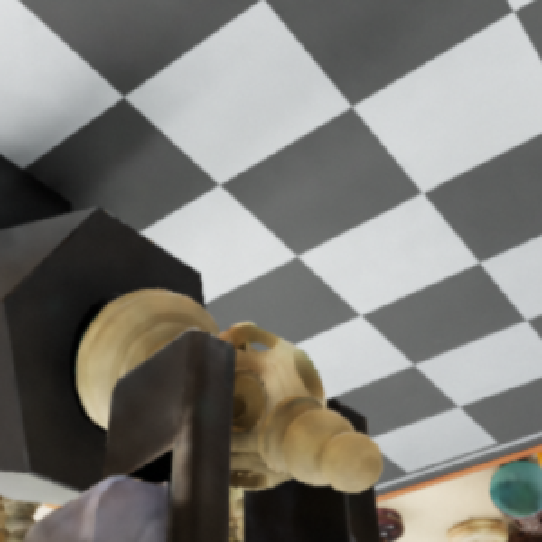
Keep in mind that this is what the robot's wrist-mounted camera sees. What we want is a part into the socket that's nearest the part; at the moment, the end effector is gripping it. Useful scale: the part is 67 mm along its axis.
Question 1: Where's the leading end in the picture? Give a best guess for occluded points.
(141, 361)
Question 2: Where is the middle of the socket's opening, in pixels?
(123, 364)
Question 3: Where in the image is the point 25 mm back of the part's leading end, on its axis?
(204, 389)
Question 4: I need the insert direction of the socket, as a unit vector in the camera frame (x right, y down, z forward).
[-0.68, 0.01, 0.73]
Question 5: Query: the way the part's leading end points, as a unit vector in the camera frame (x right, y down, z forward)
[-0.38, -0.22, 0.90]
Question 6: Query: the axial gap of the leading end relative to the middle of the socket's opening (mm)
9.2
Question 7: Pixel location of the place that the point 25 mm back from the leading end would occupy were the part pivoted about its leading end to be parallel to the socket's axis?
(245, 356)
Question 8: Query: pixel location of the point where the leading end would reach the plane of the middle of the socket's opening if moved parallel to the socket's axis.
(109, 363)
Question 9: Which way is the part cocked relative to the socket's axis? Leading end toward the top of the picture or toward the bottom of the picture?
up
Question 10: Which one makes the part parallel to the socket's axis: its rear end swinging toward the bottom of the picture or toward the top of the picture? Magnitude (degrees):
12 degrees up
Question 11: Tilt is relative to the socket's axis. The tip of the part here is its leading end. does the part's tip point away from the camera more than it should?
yes
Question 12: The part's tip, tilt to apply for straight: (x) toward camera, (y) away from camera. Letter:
x
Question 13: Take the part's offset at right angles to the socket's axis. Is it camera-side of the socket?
Yes.
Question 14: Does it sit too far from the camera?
No.
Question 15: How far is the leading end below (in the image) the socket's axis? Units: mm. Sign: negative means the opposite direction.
-0.3
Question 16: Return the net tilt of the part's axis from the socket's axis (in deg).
24
